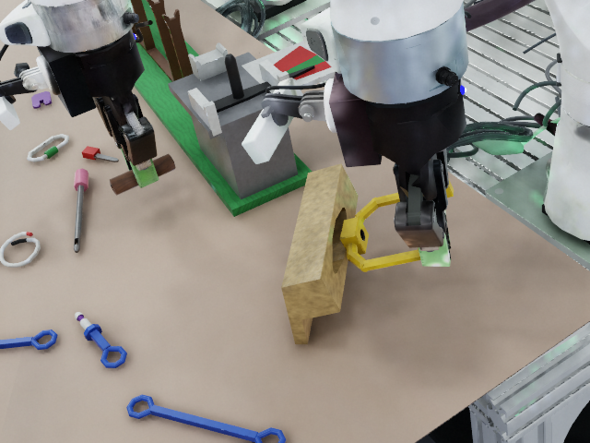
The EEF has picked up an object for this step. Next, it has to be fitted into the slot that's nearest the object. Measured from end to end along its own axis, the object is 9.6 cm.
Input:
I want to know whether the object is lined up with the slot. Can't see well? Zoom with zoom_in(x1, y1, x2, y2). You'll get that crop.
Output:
zoom_in(270, 140, 470, 340)
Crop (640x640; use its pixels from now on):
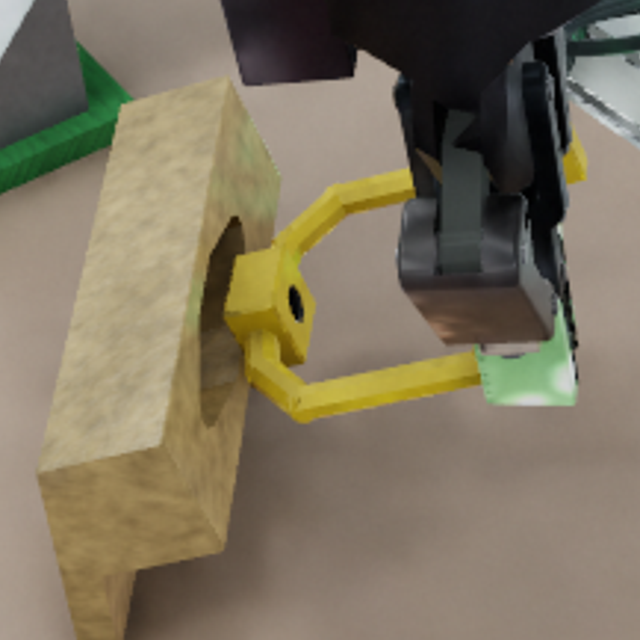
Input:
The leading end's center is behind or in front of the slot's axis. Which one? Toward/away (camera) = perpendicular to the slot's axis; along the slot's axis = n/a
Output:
Behind
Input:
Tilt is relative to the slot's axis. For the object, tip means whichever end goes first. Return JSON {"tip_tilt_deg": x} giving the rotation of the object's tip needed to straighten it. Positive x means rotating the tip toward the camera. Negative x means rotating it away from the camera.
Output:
{"tip_tilt_deg": 1.8}
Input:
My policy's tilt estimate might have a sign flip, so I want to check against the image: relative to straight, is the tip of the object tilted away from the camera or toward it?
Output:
The tip is tilted away from the camera.
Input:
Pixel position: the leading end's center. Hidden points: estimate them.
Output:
(244,315)
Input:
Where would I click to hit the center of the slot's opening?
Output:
(223,318)
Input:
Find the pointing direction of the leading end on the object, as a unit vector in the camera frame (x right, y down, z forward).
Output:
[-0.88, 0.21, 0.42]
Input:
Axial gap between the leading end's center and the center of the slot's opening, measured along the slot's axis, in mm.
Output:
1 mm
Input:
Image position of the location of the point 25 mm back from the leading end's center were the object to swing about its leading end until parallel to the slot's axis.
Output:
(325,295)
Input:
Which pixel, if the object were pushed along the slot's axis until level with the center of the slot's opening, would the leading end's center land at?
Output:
(241,316)
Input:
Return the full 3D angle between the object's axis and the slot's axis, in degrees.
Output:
2.1
